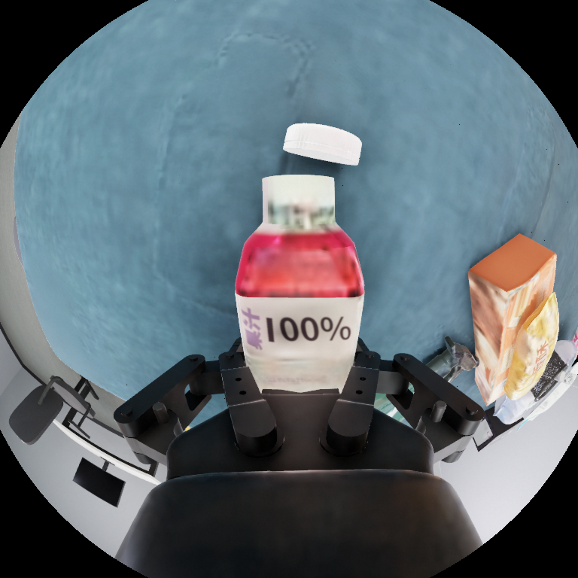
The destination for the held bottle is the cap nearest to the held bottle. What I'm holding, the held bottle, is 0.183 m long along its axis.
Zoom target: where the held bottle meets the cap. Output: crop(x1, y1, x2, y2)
crop(160, 100, 450, 390)
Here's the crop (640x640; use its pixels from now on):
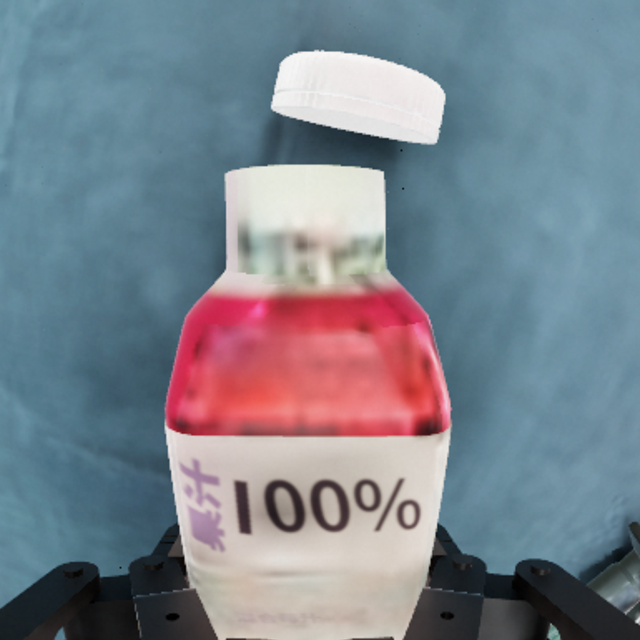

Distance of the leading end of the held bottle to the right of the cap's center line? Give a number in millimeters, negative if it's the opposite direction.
-9

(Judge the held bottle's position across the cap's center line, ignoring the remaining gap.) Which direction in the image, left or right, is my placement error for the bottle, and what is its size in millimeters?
Left, 9 mm

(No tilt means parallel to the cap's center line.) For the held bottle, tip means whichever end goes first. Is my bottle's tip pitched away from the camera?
Yes.

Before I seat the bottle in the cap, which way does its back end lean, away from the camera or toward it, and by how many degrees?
Toward the camera, by 4 degrees.

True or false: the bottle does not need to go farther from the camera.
False

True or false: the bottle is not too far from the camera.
True

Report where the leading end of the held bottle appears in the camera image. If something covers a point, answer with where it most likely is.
(304, 170)

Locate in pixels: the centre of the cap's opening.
(354, 123)

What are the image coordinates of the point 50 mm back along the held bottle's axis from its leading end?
(306, 389)

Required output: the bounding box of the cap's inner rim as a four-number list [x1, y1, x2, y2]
[281, 106, 427, 141]

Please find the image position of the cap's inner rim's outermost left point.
(280, 109)

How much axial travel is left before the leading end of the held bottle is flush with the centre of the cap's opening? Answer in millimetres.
14 mm

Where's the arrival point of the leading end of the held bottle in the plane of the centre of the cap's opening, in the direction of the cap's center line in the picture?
(316, 109)

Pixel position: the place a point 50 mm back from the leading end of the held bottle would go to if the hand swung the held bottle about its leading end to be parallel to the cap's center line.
(265, 379)
